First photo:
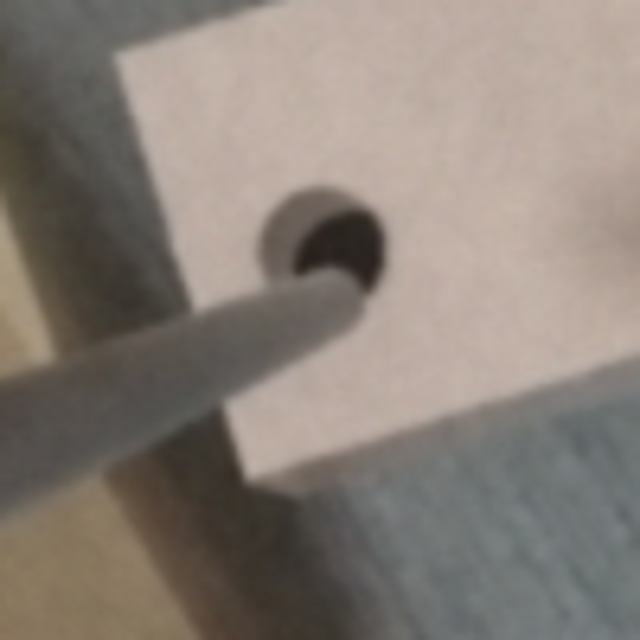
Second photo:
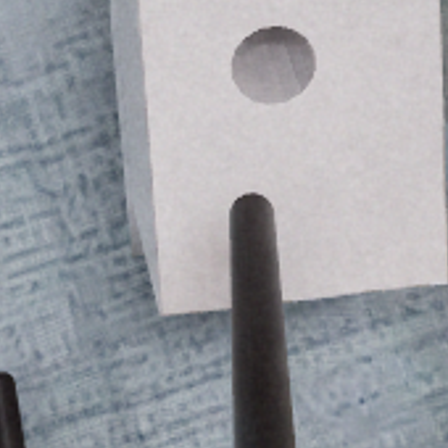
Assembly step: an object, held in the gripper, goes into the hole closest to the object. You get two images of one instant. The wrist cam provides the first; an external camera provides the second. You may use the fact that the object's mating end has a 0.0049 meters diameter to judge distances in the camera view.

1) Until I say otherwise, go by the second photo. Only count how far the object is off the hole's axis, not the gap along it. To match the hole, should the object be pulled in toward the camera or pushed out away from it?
Pulled in
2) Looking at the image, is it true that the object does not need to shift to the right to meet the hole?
No
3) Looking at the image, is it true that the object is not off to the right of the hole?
Yes
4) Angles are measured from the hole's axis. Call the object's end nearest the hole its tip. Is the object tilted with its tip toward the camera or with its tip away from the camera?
It's tilted 6° with its tip away from the camera.
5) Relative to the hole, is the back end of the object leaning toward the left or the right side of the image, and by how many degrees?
Toward the left side, 5 degrees
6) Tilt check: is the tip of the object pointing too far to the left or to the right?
right
